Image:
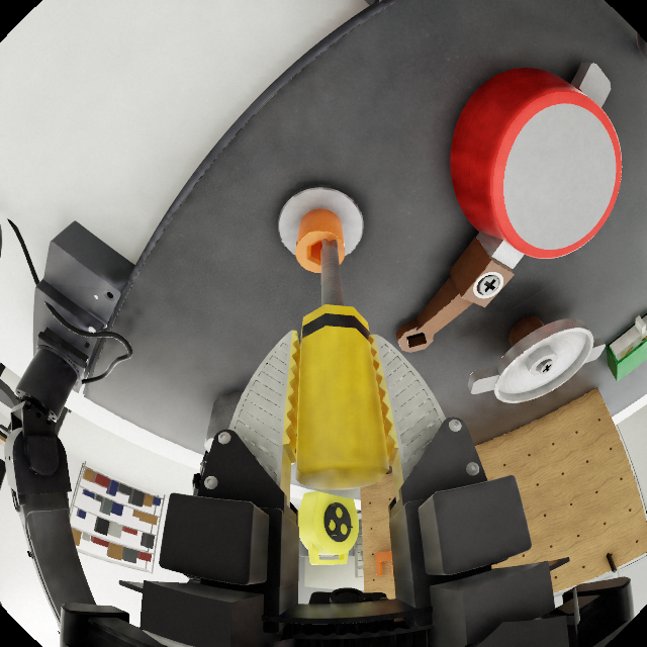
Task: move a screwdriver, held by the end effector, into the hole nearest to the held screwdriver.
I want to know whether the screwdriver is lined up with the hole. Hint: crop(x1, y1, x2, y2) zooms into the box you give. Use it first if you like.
crop(270, 210, 380, 320)
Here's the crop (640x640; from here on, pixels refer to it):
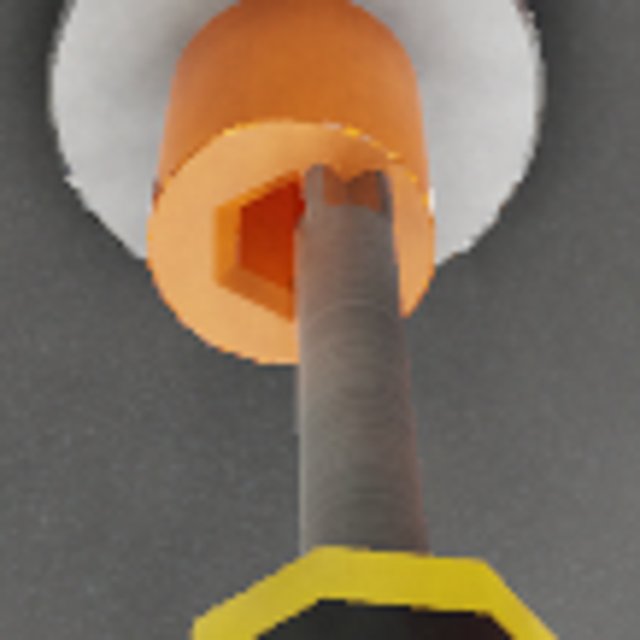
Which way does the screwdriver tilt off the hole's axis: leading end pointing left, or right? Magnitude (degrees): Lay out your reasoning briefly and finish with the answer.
Leading end at (342, 193)
50 mm back along its center line: (363, 536)
If it were straight, that would be at (352, 537)
The difference has a component of 11.0 px right
At about 14.01 px/mm, that's 11.0 / 14.01 = 0.8 mm
Its rear end leans asin(0.8 / 50) = 1° that way, so its leading end points left
Answer: 1° left
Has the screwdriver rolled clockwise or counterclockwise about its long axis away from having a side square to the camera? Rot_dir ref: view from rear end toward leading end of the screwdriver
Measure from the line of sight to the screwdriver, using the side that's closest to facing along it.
clockwise
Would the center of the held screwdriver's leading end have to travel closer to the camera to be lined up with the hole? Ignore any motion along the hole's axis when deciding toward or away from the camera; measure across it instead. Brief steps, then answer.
Leading end at (342, 193), hole at (291, 247)
Gap along the axis ≈ 0.3 mm
Pushed straight in, it lands at (342, 192)
Its miss has a component of 55.1 px closer to the camera
Scale that way ≈ 8.97 px/mm
Offset = 55.1 / 8.97 = 6.1 mm
Answer: no
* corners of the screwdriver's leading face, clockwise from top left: (308, 154), (388, 163), (376, 232), (298, 223)
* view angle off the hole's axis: 31°
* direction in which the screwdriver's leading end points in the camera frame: [-0.01, -0.70, 0.71]
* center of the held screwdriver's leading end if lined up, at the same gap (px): (291, 249)
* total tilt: 1°
